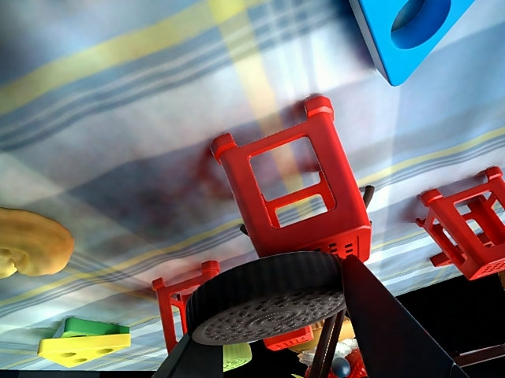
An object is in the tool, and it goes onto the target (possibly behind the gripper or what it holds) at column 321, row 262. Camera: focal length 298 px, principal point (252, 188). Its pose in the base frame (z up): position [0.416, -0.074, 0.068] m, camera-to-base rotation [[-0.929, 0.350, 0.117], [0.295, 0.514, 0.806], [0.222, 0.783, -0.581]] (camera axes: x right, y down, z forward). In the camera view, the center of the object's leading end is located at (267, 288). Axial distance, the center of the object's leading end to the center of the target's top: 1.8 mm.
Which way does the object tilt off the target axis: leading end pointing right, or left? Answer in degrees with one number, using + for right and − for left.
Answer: 0
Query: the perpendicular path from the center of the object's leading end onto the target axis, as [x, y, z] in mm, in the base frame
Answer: [-16.3, -1.2, 0.0]
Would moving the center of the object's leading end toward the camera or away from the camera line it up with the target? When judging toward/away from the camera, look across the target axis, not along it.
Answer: toward
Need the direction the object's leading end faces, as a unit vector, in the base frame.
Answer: [0.00, 0.01, -1.00]
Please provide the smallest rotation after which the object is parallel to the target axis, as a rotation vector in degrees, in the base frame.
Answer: [-1, 0, 0]
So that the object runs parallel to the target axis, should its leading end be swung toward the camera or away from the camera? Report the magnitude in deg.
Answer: toward, 1°
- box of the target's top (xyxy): [257, 222, 374, 291]
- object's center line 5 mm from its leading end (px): (272, 306)
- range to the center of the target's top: 8.6 cm
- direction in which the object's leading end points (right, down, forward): [-0.22, -0.78, 0.59]
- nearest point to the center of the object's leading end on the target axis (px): (323, 268)
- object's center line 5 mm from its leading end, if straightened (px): (272, 306)
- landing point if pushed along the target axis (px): (266, 282)
